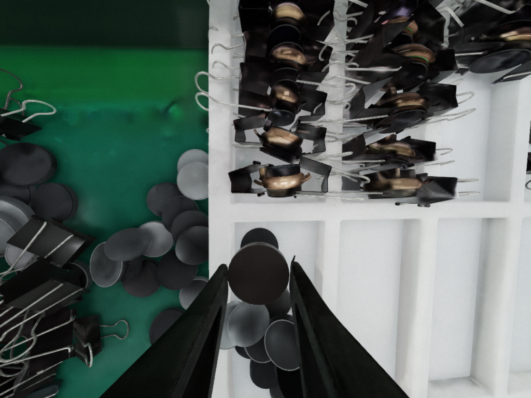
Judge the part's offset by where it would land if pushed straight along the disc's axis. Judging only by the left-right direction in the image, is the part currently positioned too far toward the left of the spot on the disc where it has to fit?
Yes
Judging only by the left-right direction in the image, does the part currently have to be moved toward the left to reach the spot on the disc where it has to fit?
No
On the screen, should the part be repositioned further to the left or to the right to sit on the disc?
It should be repositioned further to the right.
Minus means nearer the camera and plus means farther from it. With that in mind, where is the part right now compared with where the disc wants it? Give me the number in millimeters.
-13.4 mm
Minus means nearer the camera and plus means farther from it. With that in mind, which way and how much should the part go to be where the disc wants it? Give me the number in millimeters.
+13.4 mm
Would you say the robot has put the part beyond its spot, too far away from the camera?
No
